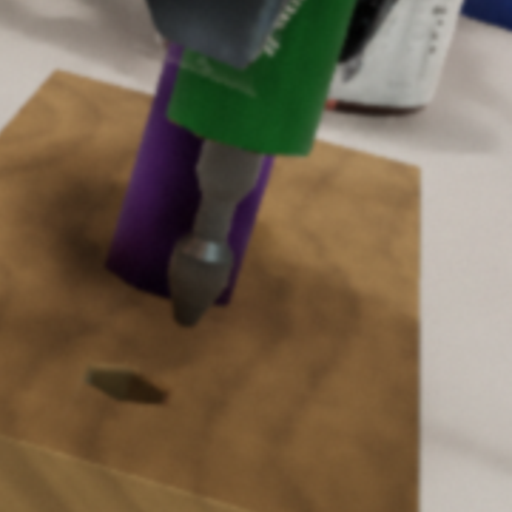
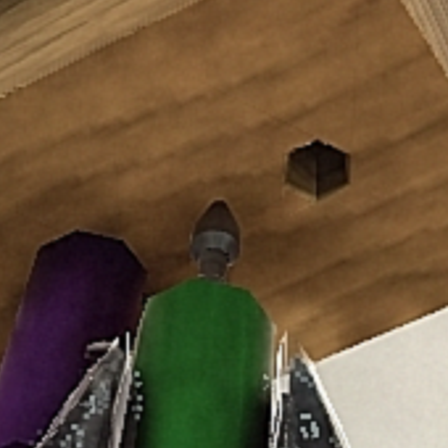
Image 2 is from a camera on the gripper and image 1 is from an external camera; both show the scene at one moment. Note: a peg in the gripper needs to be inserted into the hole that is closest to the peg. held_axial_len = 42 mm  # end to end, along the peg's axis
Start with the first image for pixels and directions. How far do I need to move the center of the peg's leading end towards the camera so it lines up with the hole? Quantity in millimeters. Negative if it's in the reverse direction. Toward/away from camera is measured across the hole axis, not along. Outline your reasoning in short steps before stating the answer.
The first image: leading end at (183, 324), hole at (127, 383)
The second image: leading end at (219, 206), hole at (317, 170)
Let g be the gap along the axis, d the offset away from the first image's camera, and s the offset to the right in the first image
s ≈ 2.9 mm
In the first image it looks 5.6 mm out along the axis: 0.93 g + 0.36 d = 5.6
In the second image it looks -9.3 mm across the axis (right is positive): -0.86 d - 0.5 s = -9.3
Solving: g = 2.5 mm, d = 9.1 mm
Answer: 9.1

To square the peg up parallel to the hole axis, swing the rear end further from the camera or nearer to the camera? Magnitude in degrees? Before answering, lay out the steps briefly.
Leading end at (183, 324)
10 mm back along its center line: (217, 205)
If it were straight, that would be at (217, 206)
The difference has a component of 0.4 px further from the camera
At about 3.51 px/mm, that's 0.4 / 3.51 = 0.1 mm
Its rear end leans asin(0.1 / 10) = 1° that way, so its leading end points nearer to the camera
Answer: nearer, 1°

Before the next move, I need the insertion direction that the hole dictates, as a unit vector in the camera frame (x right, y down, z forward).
[-0.20, 0.93, 0.31]

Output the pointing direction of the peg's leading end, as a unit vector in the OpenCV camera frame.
[-0.21, 0.93, 0.30]

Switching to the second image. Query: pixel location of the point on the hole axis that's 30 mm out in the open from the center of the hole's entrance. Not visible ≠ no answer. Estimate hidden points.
(318, 416)

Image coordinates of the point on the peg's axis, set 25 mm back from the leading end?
(196, 413)

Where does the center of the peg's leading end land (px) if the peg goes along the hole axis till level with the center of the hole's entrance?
(221, 189)

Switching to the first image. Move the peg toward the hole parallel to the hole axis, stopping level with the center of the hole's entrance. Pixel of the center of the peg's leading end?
(175, 354)

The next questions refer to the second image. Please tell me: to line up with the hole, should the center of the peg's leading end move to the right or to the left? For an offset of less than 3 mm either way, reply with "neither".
right

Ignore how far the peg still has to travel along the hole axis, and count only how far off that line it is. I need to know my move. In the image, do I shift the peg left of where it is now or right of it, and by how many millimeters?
Right of it, 9.2 mm
